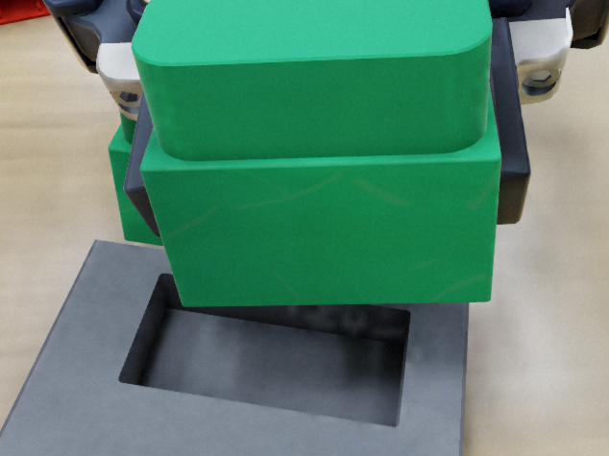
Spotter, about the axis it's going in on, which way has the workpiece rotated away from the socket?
Counterclockwise
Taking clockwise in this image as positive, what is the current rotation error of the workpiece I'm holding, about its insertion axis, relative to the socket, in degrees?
-6°
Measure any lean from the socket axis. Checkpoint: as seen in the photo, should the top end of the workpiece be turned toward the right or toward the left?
right
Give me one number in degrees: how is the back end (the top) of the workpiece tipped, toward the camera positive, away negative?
-2°
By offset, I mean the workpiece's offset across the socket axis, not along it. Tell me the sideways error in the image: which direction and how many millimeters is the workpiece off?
Right, 14.1 mm
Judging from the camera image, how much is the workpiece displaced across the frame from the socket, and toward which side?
14.1 mm toward the right
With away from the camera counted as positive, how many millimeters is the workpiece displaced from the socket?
2.8 mm
